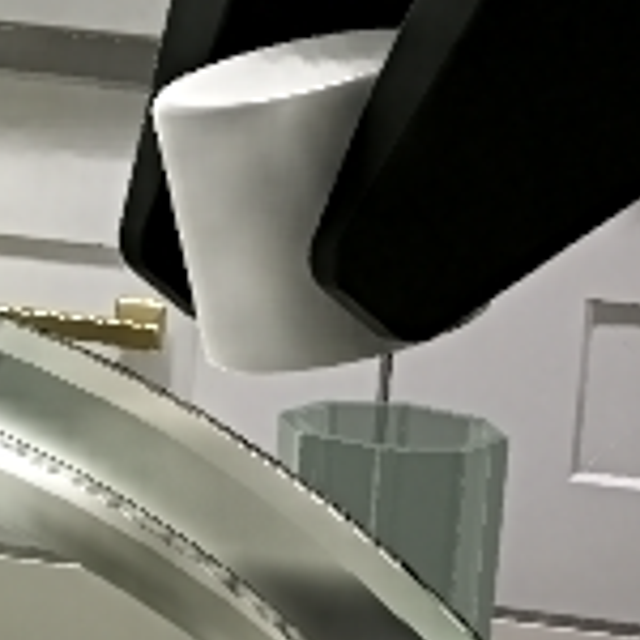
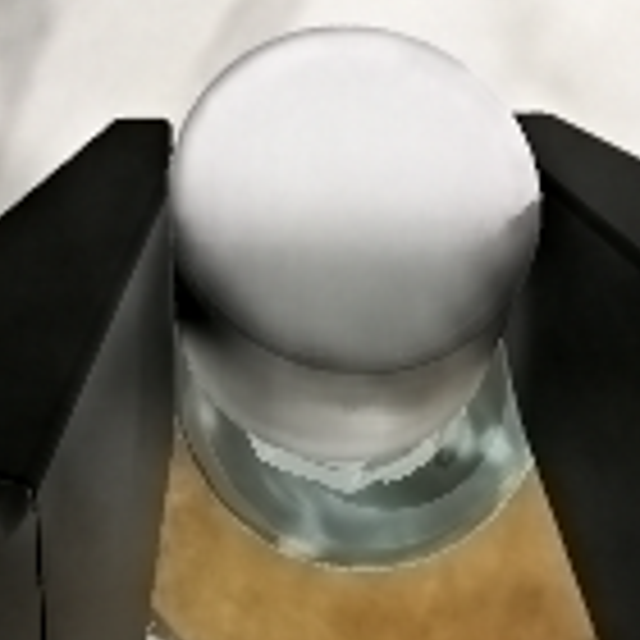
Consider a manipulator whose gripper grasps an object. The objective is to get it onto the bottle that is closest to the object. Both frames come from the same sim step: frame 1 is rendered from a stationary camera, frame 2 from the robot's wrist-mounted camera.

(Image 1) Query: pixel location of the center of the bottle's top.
(393, 425)
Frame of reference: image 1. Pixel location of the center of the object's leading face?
(350, 326)
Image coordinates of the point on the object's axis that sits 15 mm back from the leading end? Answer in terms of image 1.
(309, 142)
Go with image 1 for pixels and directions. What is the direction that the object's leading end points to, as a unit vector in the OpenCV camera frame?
[0.23, 0.95, 0.21]
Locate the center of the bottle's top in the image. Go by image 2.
(338, 366)
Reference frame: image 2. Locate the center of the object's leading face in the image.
(334, 299)
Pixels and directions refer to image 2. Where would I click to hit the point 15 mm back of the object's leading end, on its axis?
(347, 220)
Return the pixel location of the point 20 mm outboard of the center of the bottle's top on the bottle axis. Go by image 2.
(320, 363)
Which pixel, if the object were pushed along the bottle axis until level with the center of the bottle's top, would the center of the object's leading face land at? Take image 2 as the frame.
(340, 304)
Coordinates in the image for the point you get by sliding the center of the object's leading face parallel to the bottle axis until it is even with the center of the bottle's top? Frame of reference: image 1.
(342, 427)
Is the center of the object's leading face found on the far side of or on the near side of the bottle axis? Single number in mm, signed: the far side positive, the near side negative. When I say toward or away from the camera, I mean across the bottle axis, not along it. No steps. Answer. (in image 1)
-2.4
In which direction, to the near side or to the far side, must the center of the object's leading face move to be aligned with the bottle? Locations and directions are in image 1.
far side
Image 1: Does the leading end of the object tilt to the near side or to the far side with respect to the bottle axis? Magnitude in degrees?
4° to the far side
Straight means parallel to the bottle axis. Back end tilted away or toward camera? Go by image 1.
toward
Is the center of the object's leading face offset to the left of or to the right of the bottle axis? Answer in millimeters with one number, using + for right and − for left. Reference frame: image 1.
-3.9
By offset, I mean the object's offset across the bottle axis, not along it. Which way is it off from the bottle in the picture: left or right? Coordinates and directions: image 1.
Left
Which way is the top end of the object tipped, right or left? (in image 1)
It's tipped left.
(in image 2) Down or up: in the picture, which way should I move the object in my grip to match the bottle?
down
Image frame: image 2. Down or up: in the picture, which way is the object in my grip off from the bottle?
up
